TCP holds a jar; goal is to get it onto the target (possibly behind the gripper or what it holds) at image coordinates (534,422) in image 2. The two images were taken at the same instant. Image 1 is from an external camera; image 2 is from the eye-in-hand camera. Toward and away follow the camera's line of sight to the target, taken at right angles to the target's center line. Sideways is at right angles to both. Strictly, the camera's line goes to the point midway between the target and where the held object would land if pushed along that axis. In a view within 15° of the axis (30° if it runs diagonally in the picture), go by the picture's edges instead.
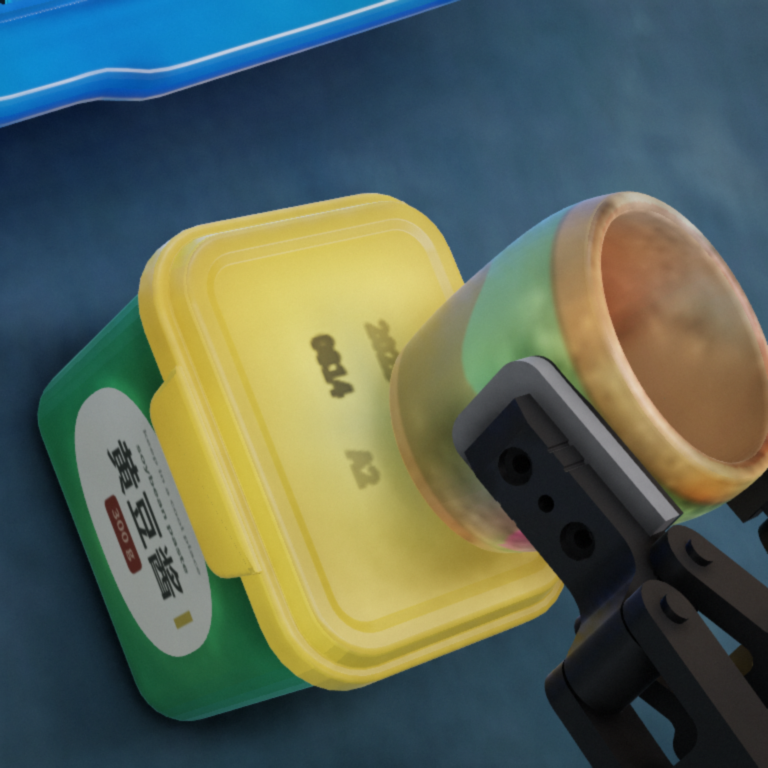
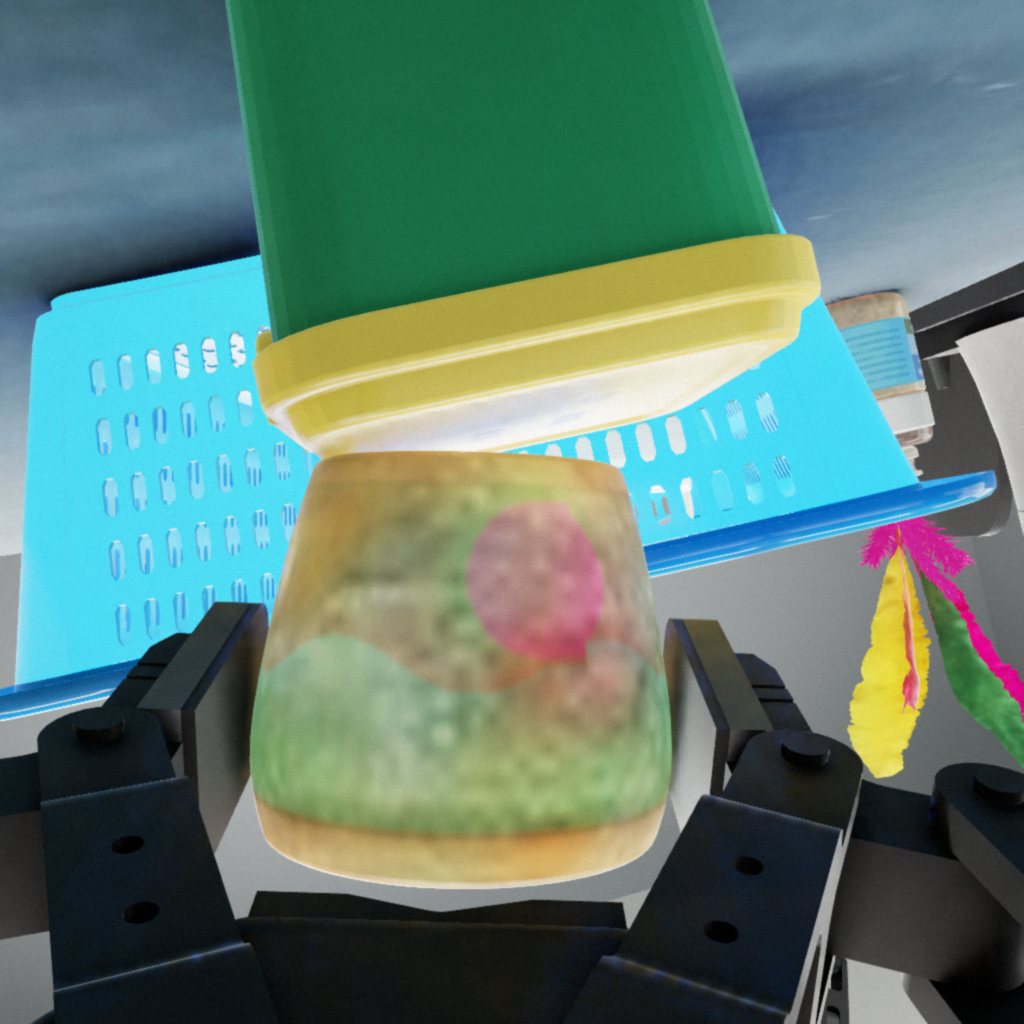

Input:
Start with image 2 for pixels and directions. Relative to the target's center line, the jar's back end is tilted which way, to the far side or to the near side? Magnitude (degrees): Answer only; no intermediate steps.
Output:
Near side, 1 degree

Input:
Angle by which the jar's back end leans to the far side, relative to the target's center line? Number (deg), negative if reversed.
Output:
-1

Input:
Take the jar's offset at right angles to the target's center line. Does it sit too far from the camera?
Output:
No.

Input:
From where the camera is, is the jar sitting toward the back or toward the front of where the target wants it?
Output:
front

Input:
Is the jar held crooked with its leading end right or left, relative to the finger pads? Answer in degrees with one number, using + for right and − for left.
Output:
-1

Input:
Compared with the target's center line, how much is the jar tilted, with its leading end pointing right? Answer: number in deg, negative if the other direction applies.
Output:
14

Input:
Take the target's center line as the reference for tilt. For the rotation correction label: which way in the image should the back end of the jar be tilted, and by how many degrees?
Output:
Right, 14°

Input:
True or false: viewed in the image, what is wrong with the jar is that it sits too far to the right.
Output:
False

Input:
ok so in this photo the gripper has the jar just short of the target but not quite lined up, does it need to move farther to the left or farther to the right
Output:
farther to the right
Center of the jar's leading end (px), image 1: (466, 444)
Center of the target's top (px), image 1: (385, 415)
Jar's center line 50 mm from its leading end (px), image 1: (677, 339)
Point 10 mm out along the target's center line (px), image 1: (416, 397)
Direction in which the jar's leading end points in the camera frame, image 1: [-0.72, 0.39, 0.57]
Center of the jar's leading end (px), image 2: (469, 464)
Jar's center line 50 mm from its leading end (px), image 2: (461, 809)
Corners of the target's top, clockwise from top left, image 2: (284, 437), (833, 322), (678, 414), (349, 485)
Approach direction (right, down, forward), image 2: [-0.22, -0.98, 0.02]
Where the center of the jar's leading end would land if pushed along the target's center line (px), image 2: (462, 430)
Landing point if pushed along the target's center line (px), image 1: (450, 452)
